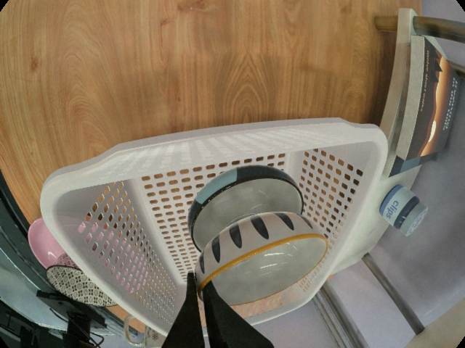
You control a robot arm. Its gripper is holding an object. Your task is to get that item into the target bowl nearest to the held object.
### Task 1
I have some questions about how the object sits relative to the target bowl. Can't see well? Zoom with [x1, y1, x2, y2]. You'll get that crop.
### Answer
[100, 70, 320, 290]
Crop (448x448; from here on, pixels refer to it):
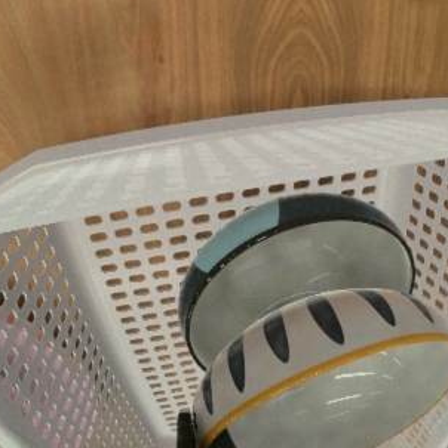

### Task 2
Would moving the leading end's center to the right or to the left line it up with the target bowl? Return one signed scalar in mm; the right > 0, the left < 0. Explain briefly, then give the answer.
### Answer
Leading end at x=299, y=329, target bowl at x=308, y=319
Gap along the axis ≈ 3.2 mm
Pushed straight in, it lands at x=296, y=324
Its miss has a component of 13.0 px to the left
Scale that way ≈ 2.15 px/mm
Offset = 13.0 / 2.15 = 6.0 mm
Final answer: 6.0

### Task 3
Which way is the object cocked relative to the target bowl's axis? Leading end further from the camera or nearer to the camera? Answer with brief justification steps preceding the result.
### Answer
If it were straight, the object would be seen about 52° from end-on
It's seen about 56° from end-on
Its rear end leans 56 - 52 = 4° further from the camera, so its leading end points nearer to the camera
Final answer: Nearer

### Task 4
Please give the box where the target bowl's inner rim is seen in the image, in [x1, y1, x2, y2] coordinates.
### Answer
[190, 221, 412, 387]

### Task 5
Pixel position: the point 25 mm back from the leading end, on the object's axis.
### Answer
x=318, y=372

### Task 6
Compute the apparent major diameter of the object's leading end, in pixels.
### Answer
112

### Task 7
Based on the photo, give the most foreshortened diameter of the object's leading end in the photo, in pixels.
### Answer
61

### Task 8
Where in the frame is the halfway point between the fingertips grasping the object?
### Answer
x=199, y=433

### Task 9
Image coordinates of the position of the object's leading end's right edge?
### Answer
x=349, y=305

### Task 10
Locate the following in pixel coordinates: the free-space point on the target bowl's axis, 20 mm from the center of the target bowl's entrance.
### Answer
x=324, y=351

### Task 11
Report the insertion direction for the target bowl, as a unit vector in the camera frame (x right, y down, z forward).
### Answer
[-0.26, -0.51, 0.82]

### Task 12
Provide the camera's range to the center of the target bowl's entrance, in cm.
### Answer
18.9 cm

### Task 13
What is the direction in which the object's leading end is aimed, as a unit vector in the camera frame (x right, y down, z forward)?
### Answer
[-0.28, -0.56, 0.78]

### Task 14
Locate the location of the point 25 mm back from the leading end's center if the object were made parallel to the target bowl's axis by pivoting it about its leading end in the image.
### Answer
x=317, y=370

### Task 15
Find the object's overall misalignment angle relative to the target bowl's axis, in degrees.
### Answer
4
